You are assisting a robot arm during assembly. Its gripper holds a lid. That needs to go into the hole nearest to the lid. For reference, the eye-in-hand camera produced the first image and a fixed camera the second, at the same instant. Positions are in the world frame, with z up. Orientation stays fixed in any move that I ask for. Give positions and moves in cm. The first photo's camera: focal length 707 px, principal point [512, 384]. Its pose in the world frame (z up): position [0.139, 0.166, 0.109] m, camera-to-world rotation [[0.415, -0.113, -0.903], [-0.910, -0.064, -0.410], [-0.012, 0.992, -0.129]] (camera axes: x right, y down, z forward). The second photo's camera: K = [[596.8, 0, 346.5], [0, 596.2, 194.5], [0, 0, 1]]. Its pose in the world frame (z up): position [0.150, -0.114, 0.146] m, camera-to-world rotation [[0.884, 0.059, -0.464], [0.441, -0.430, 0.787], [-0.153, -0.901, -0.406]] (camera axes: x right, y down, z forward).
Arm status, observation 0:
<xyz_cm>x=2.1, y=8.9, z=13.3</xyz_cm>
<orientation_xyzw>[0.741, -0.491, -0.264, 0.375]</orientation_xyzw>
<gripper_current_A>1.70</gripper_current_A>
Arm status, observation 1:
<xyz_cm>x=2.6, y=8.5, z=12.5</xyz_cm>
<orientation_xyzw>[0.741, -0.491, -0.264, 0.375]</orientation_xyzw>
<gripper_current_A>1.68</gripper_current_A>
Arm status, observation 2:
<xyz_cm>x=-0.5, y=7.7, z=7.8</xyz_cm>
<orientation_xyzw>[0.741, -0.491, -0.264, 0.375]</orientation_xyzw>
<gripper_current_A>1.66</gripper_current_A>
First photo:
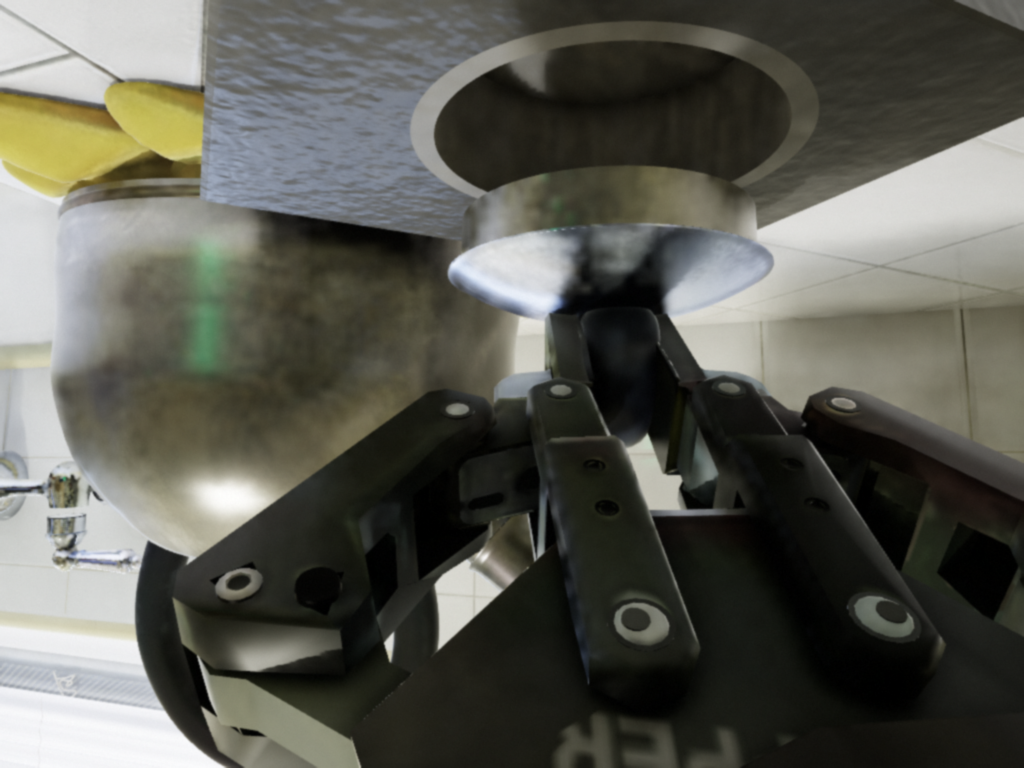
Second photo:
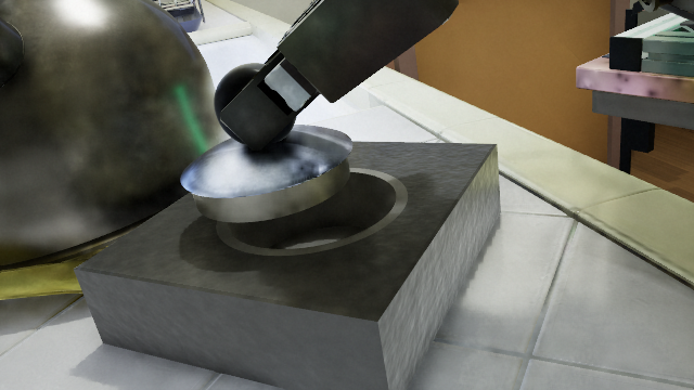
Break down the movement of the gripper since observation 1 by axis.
x=-3.1, y=-0.8, z=-4.7
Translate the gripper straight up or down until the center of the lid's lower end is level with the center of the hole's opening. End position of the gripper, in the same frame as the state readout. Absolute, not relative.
x=-0.5, y=7.7, z=6.5
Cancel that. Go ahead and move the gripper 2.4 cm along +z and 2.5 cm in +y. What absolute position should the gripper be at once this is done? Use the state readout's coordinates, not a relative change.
x=-0.5, y=10.2, z=10.2
